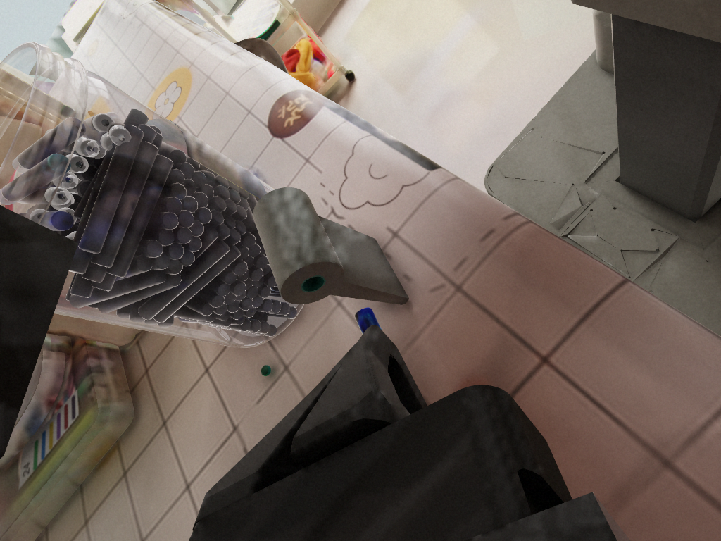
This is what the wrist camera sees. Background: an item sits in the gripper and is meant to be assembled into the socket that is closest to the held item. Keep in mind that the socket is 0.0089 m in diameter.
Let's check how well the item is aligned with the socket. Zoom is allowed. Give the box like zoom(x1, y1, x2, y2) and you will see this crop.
zoom(290, 210, 420, 340)
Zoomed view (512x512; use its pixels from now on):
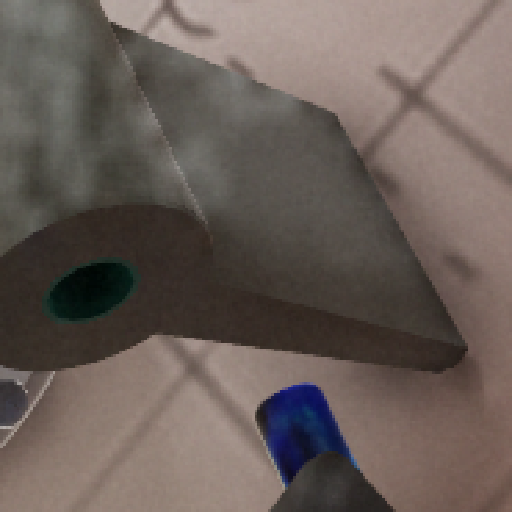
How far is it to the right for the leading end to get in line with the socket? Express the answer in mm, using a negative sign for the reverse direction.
-13.2
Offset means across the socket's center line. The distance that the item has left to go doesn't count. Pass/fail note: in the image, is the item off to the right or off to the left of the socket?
Off to the right
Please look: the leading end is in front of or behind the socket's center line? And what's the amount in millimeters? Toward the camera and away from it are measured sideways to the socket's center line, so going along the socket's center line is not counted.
Behind, 9.2 mm
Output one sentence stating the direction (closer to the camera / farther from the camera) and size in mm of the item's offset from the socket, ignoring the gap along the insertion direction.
The item is 9.2 mm farther from the camera.
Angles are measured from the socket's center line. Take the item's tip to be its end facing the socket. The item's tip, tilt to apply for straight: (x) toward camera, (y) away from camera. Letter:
y
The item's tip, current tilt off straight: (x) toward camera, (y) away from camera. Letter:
x
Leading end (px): x=284, y=398
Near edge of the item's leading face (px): x=280, y=386
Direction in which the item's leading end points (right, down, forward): [-0.40, -0.82, 0.41]
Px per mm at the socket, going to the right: 10.1
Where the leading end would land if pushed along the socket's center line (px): x=229, y=283
